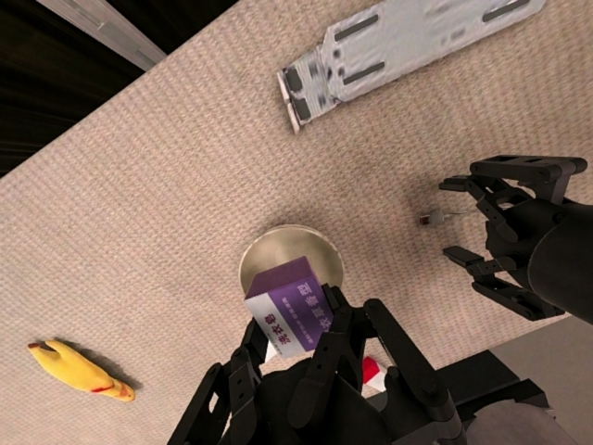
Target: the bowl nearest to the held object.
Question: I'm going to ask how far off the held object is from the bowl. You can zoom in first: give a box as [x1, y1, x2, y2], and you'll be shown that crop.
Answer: [210, 200, 390, 380]
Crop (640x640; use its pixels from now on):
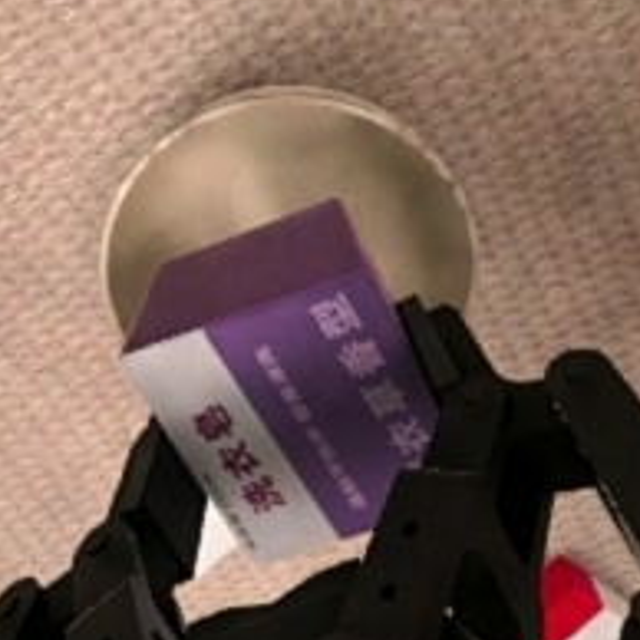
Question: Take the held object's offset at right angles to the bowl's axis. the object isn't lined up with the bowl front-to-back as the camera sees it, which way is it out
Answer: back, away from the camera
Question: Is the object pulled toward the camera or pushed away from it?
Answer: pushed
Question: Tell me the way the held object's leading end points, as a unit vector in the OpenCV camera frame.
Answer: [0.02, -0.27, 0.96]
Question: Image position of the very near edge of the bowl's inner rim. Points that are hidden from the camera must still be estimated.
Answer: [290, 103]
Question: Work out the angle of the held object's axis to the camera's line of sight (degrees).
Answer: 36
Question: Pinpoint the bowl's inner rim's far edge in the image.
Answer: [289, 426]
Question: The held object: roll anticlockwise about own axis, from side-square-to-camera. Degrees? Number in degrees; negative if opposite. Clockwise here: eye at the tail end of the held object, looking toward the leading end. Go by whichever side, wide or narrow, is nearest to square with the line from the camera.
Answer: 29
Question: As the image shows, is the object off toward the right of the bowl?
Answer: Yes
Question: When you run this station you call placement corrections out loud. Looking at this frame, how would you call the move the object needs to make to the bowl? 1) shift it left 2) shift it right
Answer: 1
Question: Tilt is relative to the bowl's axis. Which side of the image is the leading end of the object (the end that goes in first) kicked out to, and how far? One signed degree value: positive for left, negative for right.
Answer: -2°
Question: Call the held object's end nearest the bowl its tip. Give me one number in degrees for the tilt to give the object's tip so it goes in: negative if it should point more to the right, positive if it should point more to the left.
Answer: +2°
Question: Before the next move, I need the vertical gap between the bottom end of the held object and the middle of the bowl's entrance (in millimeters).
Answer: 9.8
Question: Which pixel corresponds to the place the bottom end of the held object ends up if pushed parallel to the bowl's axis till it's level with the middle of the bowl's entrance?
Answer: [298, 301]
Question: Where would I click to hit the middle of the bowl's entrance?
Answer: [290, 277]
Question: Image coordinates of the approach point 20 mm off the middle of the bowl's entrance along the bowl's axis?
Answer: [289, 317]
